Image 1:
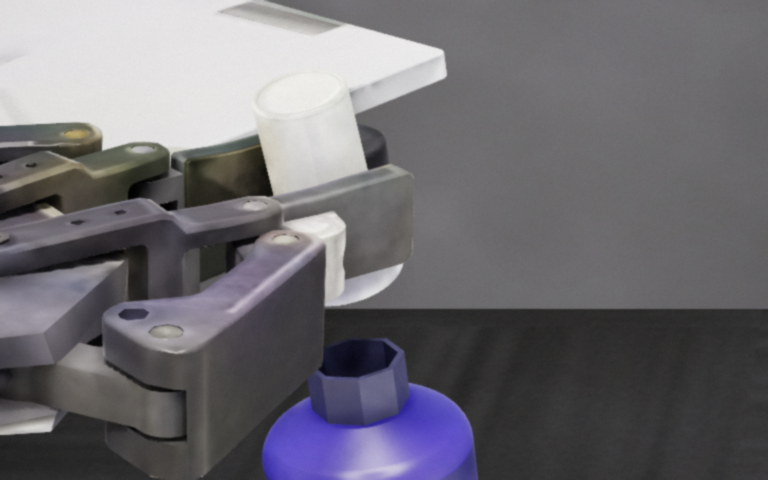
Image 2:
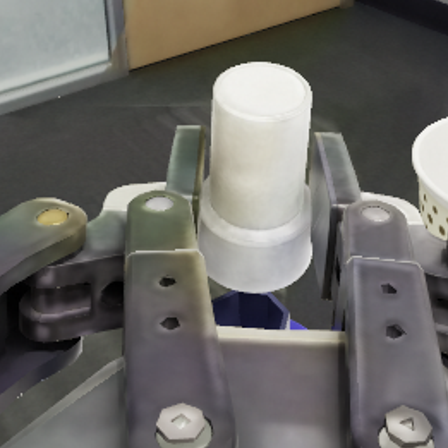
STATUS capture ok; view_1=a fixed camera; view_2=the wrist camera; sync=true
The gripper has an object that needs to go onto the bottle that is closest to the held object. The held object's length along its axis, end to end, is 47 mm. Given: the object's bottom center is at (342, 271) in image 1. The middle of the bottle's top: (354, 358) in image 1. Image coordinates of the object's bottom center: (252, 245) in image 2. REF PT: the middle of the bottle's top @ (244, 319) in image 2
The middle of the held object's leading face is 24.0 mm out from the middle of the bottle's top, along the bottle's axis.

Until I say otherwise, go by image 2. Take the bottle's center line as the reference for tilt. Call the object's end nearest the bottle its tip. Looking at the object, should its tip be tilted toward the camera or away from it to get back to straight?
toward

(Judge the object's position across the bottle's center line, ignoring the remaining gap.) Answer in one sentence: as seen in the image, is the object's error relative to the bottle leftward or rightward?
Its error is rightward.

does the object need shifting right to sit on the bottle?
no

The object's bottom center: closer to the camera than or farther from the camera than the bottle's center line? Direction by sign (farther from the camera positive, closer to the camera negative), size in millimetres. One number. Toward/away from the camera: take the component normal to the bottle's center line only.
-2

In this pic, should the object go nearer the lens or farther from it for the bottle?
Farther
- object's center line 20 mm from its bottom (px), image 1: (324, 197)
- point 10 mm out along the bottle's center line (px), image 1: (349, 320)
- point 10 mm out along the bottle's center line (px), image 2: (243, 287)
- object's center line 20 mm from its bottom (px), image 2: (257, 183)
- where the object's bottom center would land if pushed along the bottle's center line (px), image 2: (255, 324)
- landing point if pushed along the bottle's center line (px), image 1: (355, 364)

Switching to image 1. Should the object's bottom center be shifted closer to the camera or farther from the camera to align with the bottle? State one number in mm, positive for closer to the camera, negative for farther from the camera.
-3
